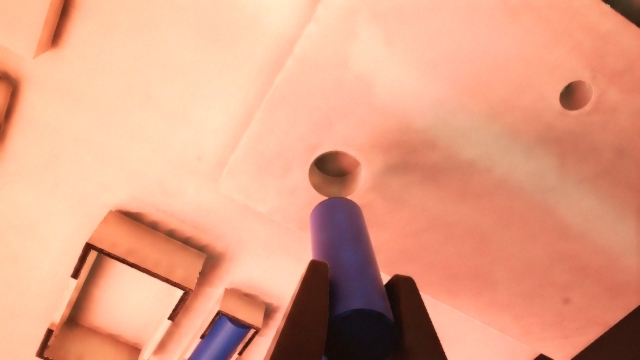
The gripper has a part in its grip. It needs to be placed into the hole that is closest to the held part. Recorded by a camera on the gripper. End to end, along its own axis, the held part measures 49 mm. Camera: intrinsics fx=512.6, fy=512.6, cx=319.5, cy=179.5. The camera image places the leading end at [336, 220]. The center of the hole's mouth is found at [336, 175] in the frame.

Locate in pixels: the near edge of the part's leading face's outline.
[337, 195]

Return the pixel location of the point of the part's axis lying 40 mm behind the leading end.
[353, 311]

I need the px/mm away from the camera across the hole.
2.8

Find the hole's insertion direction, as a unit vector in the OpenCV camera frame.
[0.05, -0.50, 0.87]

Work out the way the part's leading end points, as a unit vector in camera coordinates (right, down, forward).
[-0.06, -0.42, 0.91]

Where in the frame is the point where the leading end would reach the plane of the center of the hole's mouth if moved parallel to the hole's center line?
[337, 185]

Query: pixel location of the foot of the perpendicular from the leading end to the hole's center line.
[334, 209]

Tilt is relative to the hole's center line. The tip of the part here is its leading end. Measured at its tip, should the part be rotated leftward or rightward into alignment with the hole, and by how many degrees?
Rightward, 6°

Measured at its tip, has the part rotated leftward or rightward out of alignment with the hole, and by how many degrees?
Leftward, 6°

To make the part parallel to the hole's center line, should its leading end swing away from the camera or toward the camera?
toward

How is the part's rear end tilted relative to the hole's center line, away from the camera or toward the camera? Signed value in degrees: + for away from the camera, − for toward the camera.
-5

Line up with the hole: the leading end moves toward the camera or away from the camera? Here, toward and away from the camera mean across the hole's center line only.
toward

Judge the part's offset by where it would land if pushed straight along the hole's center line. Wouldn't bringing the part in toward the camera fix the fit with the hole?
Yes
